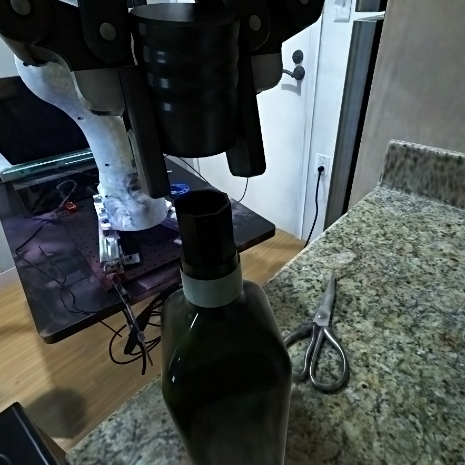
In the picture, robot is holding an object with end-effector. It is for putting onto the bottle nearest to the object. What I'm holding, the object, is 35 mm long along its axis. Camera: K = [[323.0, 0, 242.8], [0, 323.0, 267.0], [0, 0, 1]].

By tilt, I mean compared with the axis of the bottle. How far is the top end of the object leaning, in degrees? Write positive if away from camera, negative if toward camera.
-7°
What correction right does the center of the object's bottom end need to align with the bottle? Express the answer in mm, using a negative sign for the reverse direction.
0
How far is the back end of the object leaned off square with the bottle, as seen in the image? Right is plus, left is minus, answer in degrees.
3°
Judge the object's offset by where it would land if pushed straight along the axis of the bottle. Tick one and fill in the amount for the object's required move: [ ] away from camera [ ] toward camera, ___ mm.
Away from camera, 8 mm
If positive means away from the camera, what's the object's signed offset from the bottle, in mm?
-8 mm
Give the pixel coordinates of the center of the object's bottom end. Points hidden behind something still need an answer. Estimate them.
x=193, y=136
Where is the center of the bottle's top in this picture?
x=201, y=202
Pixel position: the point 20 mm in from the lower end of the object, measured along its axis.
x=188, y=73
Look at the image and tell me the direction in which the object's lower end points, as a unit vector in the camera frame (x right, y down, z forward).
[-0.03, 0.69, 0.72]
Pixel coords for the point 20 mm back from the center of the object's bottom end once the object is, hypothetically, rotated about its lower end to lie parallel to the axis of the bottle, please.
x=185, y=72
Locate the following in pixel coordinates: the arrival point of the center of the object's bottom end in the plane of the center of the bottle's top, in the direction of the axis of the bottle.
x=204, y=211
